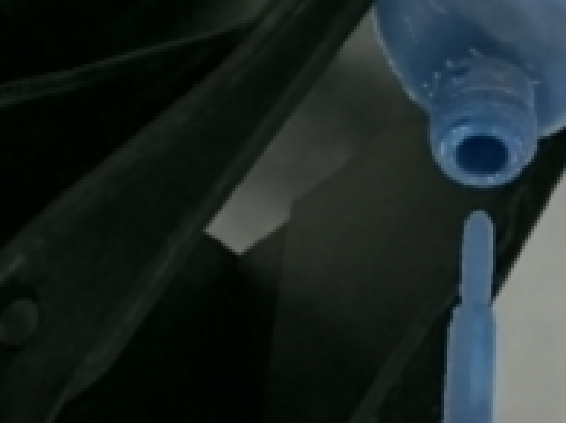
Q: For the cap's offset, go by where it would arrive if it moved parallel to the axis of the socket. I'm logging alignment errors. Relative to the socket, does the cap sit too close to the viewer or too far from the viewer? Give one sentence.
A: It sits too close to the viewer.
